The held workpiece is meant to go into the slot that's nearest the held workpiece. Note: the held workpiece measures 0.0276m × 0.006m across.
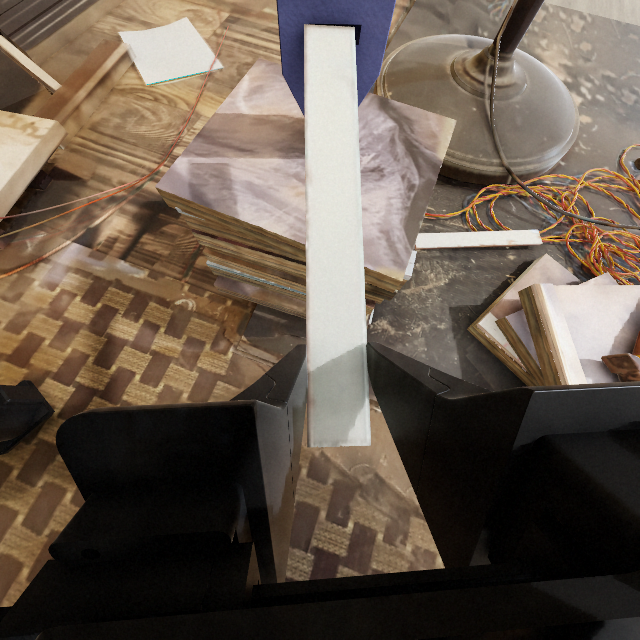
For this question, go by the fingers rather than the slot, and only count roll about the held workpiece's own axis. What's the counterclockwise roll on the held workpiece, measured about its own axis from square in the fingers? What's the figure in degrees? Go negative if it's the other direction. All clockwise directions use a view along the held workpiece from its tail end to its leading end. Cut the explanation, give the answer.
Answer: 0

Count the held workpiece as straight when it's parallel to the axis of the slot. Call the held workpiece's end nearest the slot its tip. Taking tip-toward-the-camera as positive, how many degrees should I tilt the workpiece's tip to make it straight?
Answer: -9 degrees

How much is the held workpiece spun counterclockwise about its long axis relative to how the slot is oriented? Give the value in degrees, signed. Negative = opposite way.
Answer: 1

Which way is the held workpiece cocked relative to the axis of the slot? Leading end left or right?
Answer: right

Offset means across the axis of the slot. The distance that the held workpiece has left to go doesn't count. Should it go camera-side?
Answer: No.

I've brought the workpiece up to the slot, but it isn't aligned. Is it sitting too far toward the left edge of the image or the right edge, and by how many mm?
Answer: The left edge, 2.9 mm

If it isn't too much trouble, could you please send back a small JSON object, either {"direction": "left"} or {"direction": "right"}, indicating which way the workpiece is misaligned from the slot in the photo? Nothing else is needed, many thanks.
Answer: {"direction": "left"}
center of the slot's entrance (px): [334, 34]
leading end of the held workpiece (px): [328, 32]
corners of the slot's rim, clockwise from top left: [308, 23], [361, 24], [358, 45], [308, 44]
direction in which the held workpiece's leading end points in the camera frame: [-0.02, -0.99, 0.12]

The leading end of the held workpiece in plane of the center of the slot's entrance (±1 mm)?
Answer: no
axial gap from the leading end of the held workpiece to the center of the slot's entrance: 7.2 mm
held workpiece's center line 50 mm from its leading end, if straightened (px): [339, 92]
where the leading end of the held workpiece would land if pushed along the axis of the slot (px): [327, 25]
